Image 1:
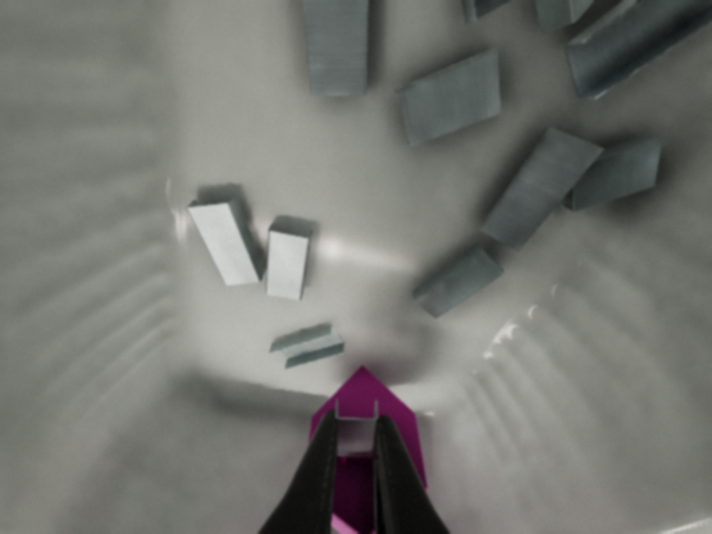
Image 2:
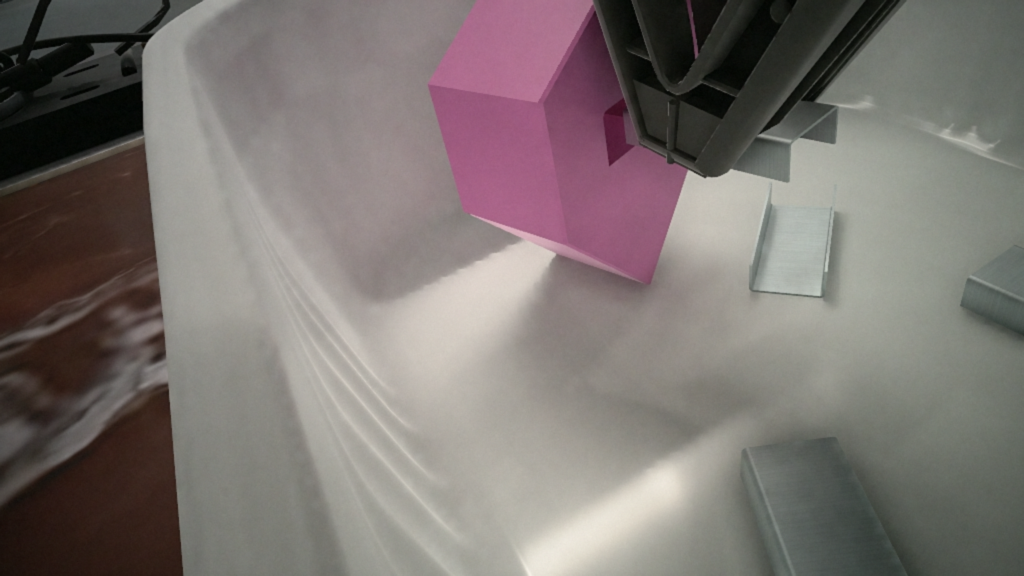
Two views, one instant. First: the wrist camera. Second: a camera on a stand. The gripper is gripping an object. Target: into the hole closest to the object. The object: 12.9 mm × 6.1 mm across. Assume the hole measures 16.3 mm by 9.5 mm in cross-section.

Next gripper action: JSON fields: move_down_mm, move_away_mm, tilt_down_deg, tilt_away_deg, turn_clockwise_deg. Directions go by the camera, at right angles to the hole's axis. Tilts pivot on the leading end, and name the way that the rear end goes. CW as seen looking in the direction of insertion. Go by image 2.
{"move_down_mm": 1.7, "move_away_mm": -2.6, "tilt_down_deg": -2, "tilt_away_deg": 5, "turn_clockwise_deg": -1}

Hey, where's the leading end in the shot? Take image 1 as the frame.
(355, 447)

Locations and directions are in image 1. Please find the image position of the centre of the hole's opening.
(363, 447)

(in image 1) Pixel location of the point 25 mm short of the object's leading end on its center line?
(356, 415)

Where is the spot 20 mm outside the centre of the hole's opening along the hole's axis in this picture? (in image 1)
(359, 421)

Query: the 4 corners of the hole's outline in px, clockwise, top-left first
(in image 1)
(342, 434), (384, 433), (386, 462), (341, 463)

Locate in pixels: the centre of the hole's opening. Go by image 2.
(634, 118)

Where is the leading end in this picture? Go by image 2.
(649, 110)

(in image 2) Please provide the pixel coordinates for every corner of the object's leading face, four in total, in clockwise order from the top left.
(622, 109), (672, 78), (674, 112), (626, 143)

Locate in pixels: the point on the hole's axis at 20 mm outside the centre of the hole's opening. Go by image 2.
(747, 137)

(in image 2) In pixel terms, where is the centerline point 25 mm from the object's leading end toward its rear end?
(788, 137)

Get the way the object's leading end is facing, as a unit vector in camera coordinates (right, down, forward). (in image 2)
[-0.66, -0.33, 0.68]

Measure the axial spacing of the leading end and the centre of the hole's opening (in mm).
0.9 mm

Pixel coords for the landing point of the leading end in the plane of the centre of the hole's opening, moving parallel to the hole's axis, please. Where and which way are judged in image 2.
(644, 109)

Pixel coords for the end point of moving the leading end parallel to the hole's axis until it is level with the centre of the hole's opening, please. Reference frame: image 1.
(355, 448)
